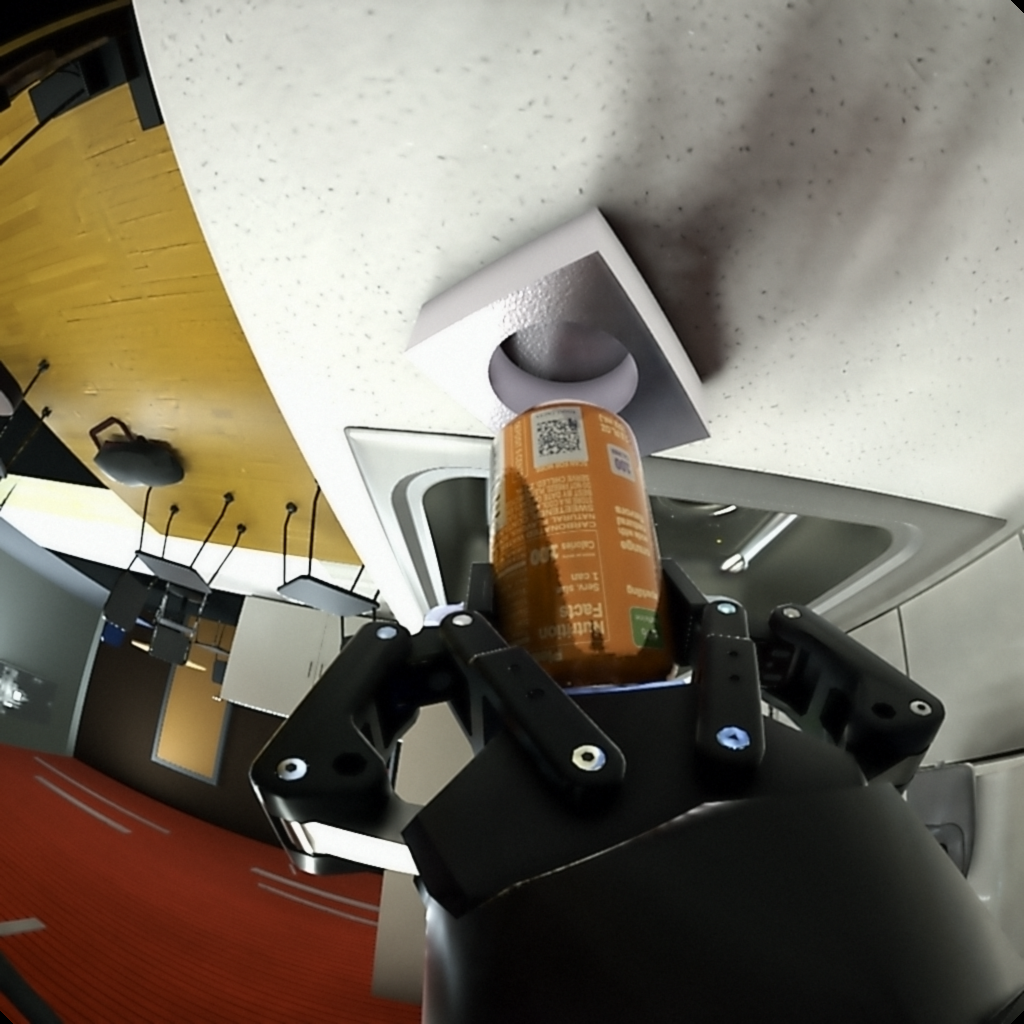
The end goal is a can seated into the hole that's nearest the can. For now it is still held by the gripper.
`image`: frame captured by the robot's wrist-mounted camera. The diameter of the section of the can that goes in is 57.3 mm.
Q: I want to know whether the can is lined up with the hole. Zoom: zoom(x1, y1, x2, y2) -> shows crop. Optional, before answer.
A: zoom(290, 130, 860, 700)
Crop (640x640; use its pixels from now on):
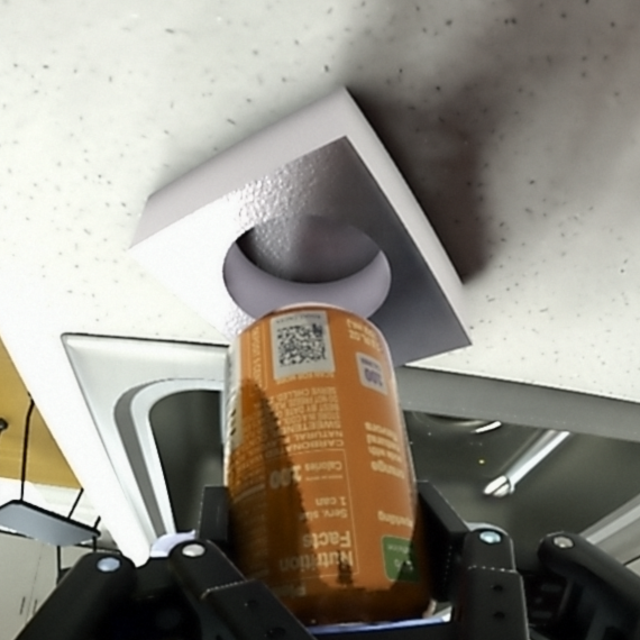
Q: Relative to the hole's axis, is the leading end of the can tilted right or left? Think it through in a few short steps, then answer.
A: Leading end at (305, 347)
50 mm back along its center line: (318, 473)
If it were straight, that would be at (296, 476)
The difference has a component of 22.0 px right
At about 3.26 px/mm, that's 22.0 / 3.26 = 6.7 mm
Its back end leans asin(6.7 / 50) = 8° that way, so its leading end points left
=> left
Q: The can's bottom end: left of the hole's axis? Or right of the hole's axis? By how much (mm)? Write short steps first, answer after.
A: Leading end at (305, 347), hole at (305, 280)
Gap along the axis ≈ 21.5 mm
Pushed straight in, it lands at (307, 302)
Its miss has a component of 3.3 px right
Scale that way ≈ 2.72 px/mm
Offset = 3.3 / 2.72 = 1.2 mm
=> right, 1.2 mm
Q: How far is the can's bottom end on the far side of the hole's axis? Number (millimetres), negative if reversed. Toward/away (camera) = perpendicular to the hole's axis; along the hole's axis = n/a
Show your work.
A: Leading end at (305, 347), hole at (305, 280)
Gap along the axis ≈ 21.5 mm
Pushed straight in, it lands at (307, 302)
Its miss has a component of 22.0 px away from the camera
Scale that way ≈ 1.85 px/mm
Offset = 22.0 / 1.85 = 11.9 mm
=> 11.9
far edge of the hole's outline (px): (302, 333)
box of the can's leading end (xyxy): [238, 300, 370, 386]
